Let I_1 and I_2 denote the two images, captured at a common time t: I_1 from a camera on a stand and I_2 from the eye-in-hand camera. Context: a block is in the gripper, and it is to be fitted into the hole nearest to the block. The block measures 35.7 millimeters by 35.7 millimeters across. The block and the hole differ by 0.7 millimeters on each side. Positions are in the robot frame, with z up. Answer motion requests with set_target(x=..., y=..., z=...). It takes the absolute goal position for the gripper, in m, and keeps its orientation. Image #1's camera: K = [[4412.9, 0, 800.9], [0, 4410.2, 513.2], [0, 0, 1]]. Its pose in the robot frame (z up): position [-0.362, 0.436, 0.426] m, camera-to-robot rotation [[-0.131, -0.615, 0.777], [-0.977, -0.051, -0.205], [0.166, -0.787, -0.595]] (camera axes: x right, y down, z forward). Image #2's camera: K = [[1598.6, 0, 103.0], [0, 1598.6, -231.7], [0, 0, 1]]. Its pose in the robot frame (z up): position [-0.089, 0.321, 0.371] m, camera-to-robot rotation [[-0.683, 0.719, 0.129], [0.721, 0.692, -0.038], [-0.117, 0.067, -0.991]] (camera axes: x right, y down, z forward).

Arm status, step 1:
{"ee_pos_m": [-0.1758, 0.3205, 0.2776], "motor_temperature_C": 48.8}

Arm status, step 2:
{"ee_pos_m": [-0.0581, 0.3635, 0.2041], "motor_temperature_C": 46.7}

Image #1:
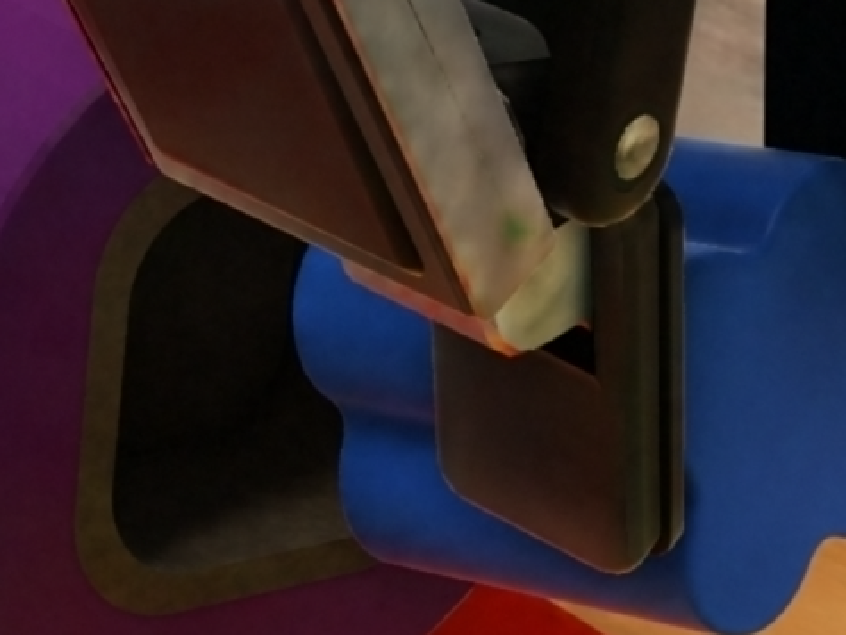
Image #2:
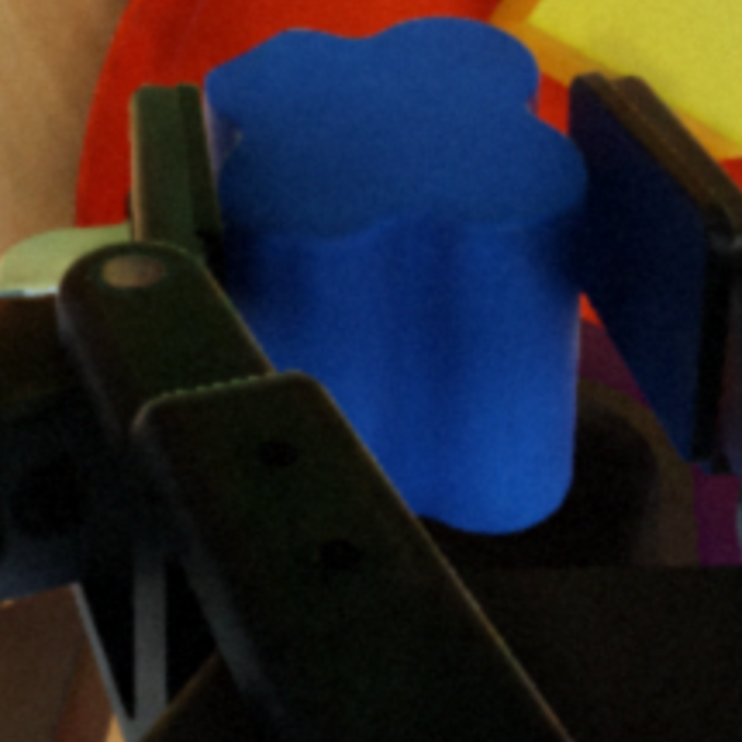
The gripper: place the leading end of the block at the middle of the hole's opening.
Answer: set_target(x=-0.0609, y=0.3772, z=0.2015)
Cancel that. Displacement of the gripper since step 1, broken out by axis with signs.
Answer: [0.1177, 0.0430, -0.0735]
